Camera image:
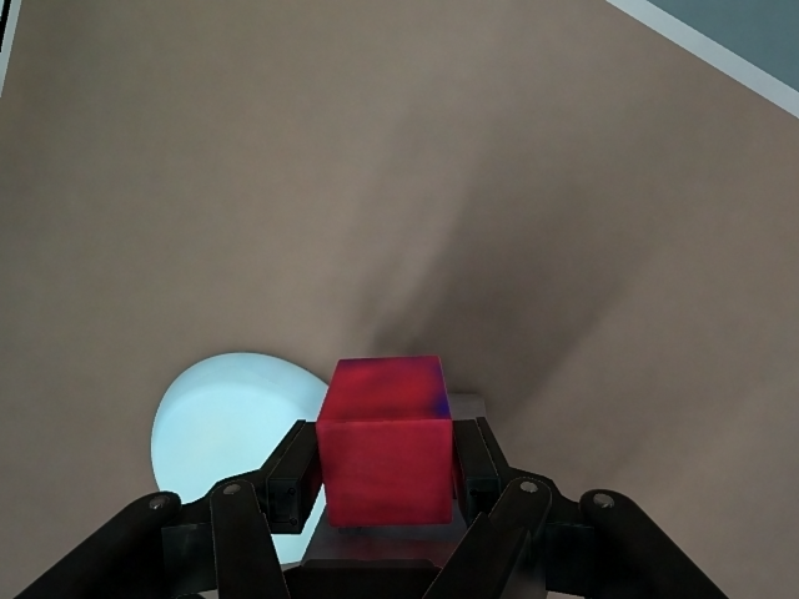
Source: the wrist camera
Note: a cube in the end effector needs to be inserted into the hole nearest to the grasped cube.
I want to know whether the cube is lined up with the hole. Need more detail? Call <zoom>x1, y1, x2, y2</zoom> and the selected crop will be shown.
<zoom>230, 269, 560, 599</zoom>
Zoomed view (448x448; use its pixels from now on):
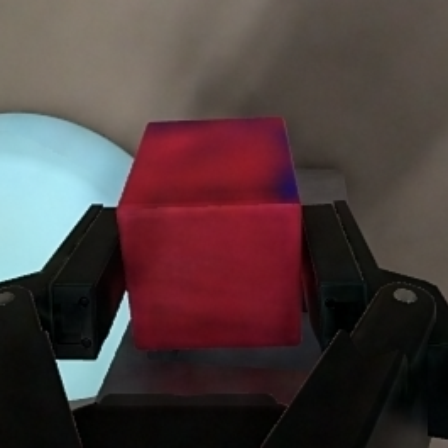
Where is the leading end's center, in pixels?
(220, 284)
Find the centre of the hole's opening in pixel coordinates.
(244, 297)
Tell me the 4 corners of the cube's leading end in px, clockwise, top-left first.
(158, 236), (285, 232), (302, 349), (133, 353)
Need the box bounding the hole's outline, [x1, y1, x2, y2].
[144, 245, 326, 373]
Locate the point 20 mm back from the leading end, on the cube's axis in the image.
(217, 235)
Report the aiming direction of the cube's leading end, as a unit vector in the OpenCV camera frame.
[0.05, 0.95, 0.31]
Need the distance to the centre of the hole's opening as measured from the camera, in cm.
19.2 cm
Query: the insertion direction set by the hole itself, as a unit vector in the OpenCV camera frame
[0.06, 0.97, 0.22]
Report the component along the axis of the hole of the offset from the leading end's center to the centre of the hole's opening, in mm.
5
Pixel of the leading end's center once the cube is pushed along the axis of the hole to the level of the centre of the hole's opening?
(221, 297)
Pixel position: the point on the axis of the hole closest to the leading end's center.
(243, 284)
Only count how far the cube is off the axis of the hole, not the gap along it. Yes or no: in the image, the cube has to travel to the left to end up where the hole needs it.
No
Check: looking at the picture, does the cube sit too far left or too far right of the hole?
Too far left
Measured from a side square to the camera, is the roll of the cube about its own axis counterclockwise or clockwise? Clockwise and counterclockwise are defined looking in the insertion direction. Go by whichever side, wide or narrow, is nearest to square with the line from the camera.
Clockwise
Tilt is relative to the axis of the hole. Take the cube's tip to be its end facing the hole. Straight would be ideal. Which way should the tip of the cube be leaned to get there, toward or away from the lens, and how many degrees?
Toward the lens, 5.0°
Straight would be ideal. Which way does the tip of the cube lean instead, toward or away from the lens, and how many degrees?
Away from the lens, 5.0°
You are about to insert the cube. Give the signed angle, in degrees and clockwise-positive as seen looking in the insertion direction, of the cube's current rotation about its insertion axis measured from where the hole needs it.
-7.4°
